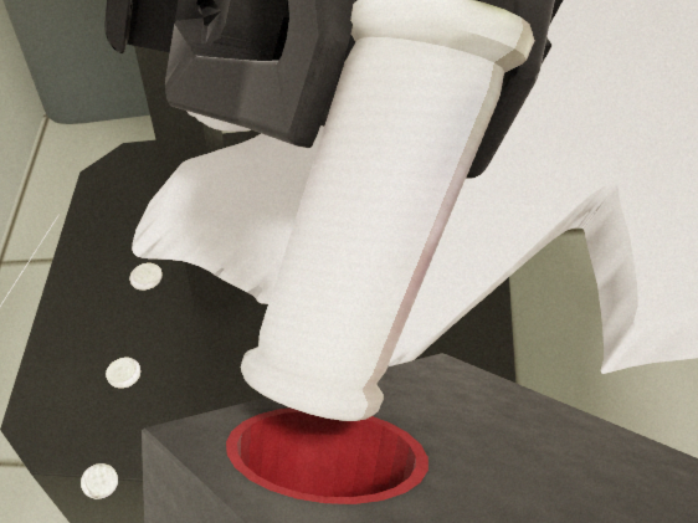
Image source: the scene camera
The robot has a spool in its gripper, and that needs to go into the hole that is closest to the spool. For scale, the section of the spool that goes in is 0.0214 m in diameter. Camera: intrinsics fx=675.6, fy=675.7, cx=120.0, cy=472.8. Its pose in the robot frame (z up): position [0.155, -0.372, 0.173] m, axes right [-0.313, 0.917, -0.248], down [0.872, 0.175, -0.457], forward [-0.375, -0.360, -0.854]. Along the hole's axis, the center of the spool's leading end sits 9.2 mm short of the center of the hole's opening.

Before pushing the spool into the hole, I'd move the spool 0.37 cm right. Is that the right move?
No. Tilt the spool's rear end 13 deg left and 8 deg towards the camera, pivoting on its leading end. Then make that move, and push it straight in.
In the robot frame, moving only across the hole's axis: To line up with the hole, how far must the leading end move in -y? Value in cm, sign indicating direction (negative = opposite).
-0.37
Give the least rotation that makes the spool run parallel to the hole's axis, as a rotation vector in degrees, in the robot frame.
[10, 10, 7]
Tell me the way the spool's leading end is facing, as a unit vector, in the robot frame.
[0.65, -0.21, -0.73]
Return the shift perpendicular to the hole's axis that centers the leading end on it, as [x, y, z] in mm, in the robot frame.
[0.3, 3.7, 0.2]
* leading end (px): x=306, y=392
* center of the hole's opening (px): x=323, y=449
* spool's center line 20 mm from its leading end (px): x=355, y=261
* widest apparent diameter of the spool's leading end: 144 px
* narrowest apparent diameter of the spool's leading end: 39 px
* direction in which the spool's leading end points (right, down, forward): [-0.22, 0.87, 0.45]
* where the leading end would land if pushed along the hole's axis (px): x=300, y=444
